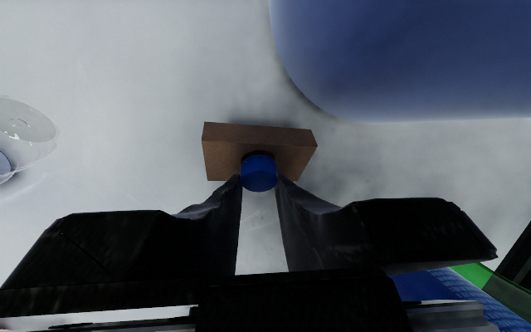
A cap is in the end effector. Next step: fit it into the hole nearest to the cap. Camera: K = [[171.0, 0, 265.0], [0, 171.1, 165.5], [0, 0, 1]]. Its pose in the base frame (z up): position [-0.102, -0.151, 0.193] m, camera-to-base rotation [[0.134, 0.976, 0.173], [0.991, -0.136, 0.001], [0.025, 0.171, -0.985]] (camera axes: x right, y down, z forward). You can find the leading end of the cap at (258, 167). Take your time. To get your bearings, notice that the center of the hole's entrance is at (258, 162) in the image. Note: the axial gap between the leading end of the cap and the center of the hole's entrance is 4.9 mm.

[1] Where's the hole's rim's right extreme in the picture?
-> (276, 160)
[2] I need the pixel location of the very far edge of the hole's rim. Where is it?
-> (259, 172)
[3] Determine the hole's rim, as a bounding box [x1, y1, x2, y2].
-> [240, 150, 276, 172]
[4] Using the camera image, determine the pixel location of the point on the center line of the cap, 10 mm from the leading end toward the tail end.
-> (259, 176)
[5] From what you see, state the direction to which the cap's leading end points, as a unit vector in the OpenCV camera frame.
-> [-0.05, -0.74, 0.67]
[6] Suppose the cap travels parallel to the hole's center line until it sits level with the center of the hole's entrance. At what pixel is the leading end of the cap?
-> (258, 162)
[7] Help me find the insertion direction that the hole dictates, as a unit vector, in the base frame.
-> [-0.68, 0.00, -0.74]
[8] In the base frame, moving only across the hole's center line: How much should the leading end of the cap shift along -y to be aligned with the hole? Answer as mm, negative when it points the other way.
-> -0.1
